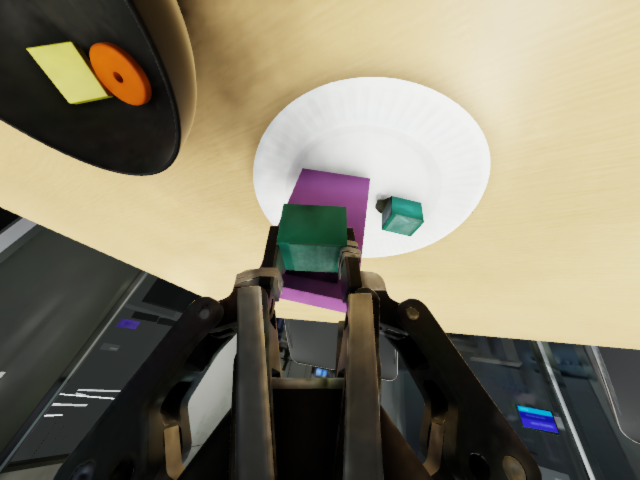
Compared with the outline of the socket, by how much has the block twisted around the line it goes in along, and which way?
Anticlockwise, 10°.
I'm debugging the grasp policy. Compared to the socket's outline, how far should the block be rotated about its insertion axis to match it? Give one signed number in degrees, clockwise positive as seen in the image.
10°
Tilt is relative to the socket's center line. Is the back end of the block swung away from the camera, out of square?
No
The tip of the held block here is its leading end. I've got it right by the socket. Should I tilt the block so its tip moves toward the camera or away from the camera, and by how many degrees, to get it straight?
Tip toward the camera, 4°
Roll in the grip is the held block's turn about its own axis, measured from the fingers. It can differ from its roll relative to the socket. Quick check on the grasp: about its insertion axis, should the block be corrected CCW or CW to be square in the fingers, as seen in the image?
CCW
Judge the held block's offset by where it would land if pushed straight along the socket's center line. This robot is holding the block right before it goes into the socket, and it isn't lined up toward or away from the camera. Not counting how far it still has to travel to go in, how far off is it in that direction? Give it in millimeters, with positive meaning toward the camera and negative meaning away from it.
-1.7 mm
